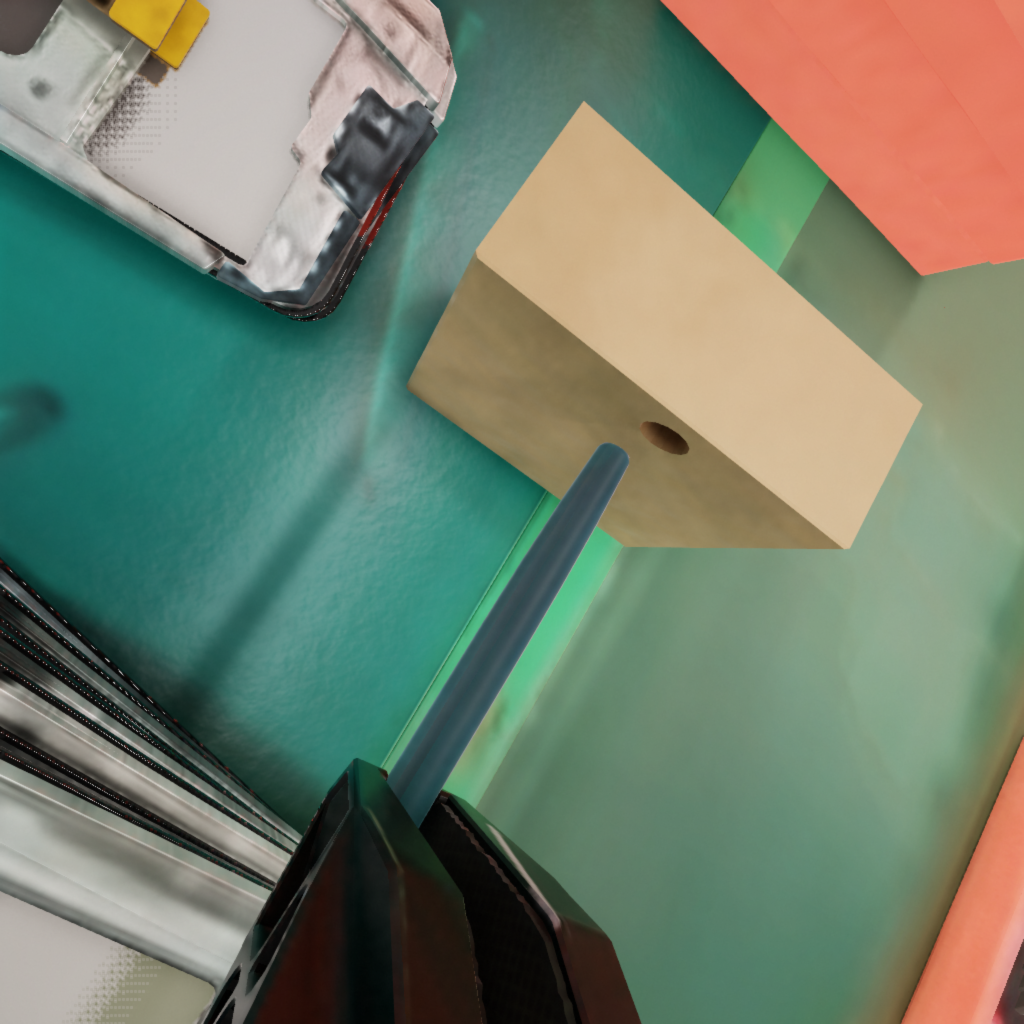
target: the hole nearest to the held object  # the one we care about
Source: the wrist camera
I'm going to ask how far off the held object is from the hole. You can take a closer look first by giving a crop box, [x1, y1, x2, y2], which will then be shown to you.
[410, 330, 730, 650]
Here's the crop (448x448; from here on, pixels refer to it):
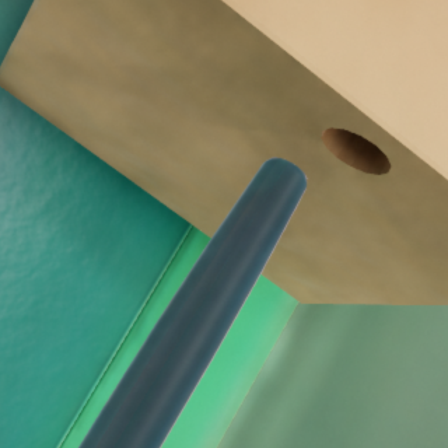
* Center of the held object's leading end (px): [290, 166]
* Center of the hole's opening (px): [355, 151]
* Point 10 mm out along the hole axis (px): [310, 226]
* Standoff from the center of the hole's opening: 0.70 cm
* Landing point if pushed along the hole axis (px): [323, 113]

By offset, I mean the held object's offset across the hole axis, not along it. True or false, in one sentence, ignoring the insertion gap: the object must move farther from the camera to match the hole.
True, it must move farther from the camera.

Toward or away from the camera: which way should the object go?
Away from the camera

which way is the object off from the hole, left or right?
left

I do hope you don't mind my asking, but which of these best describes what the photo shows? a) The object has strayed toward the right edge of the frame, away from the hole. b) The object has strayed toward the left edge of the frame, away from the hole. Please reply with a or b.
b
